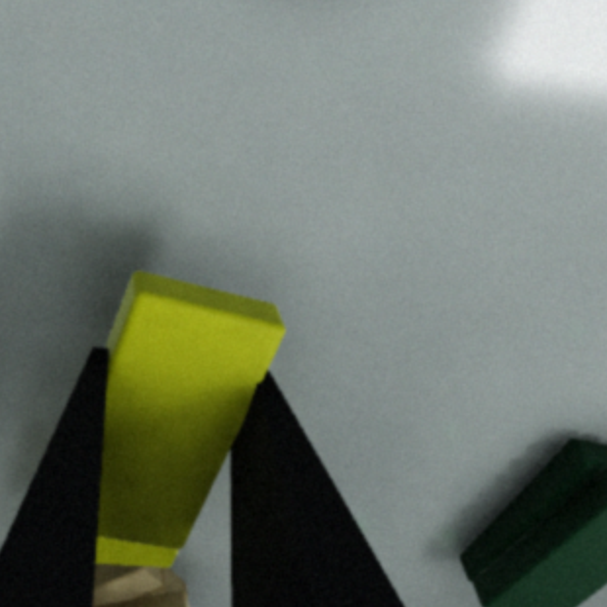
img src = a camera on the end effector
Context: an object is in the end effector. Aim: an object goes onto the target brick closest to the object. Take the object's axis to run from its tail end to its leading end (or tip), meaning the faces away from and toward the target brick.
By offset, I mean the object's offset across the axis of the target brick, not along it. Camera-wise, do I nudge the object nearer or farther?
farther
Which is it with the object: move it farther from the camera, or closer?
Move it farther from the camera, 29 mm.
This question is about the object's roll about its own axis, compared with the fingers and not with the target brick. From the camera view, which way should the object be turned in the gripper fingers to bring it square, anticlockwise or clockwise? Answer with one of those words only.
anticlockwise
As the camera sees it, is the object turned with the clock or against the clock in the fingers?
with
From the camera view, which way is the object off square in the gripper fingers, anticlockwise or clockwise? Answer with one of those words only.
clockwise
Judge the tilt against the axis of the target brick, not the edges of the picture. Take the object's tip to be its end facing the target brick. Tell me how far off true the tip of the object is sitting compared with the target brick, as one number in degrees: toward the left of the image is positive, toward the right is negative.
2°
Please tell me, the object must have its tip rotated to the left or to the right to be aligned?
To the right.
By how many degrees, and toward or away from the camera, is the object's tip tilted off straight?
10 degrees, away from the camera.
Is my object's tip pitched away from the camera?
Yes.
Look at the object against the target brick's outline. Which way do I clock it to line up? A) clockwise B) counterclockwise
B
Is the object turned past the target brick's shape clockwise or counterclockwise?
clockwise
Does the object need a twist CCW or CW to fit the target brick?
It needs a 6° twist CCW.
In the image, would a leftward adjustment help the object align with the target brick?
Yes
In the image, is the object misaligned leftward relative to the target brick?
No
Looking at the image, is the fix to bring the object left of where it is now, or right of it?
The fix is to bring it left.
